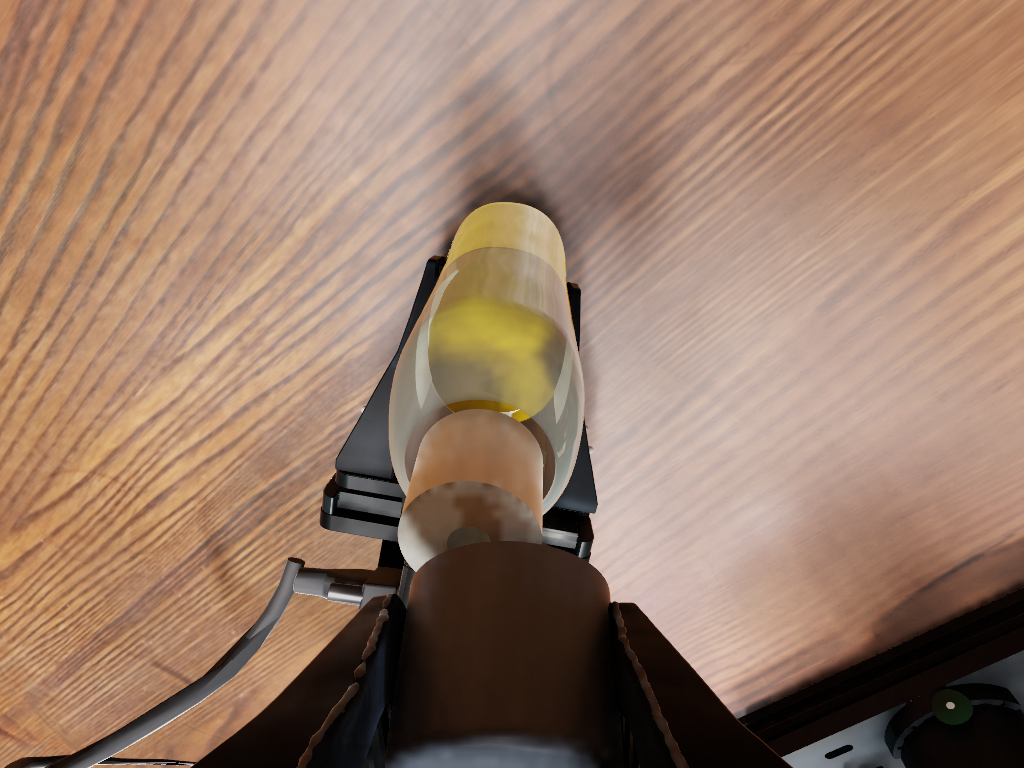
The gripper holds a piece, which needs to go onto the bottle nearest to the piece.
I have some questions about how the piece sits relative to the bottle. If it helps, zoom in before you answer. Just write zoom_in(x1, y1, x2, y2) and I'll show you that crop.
zoom_in(320, 328, 760, 768)
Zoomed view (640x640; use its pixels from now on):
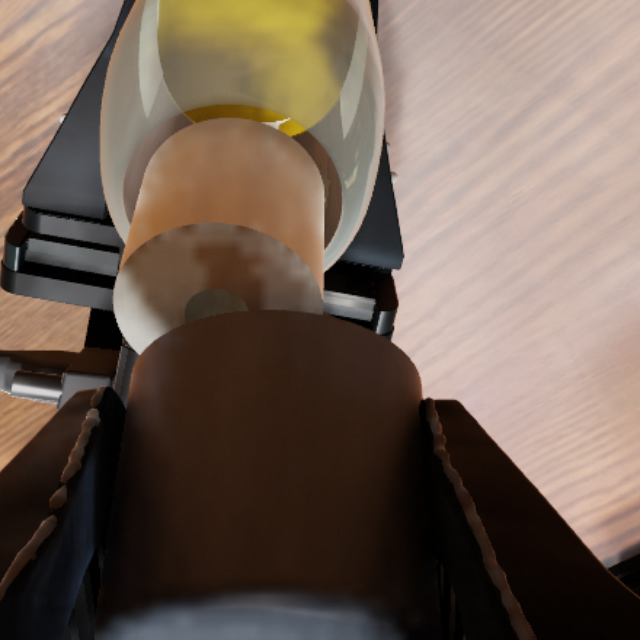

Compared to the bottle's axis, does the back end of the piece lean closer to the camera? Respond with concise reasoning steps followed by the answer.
Leading end at [276, 392]
20 mm back along its center line: [269, 589]
If it were straight, that would be at [267, 560]
The difference has a component of 35.7 px farther from the camera
At about 6.9 px/mm, that's 35.7 / 6.9 = 5.2 mm
Its back end leans asin(5.2 / 20) = 15° that way, so its leading end points closer to the camera
Final answer: no
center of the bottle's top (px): [217, 314]
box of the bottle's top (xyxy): [112, 228, 322, 391]
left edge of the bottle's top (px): [110, 304]
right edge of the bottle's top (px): [323, 323]
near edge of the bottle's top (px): [223, 227]
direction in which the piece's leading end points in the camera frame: [0.03, -0.67, 0.74]
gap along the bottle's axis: 12.1 mm
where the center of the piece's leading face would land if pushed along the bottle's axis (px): [279, 317]
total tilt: 15 degrees
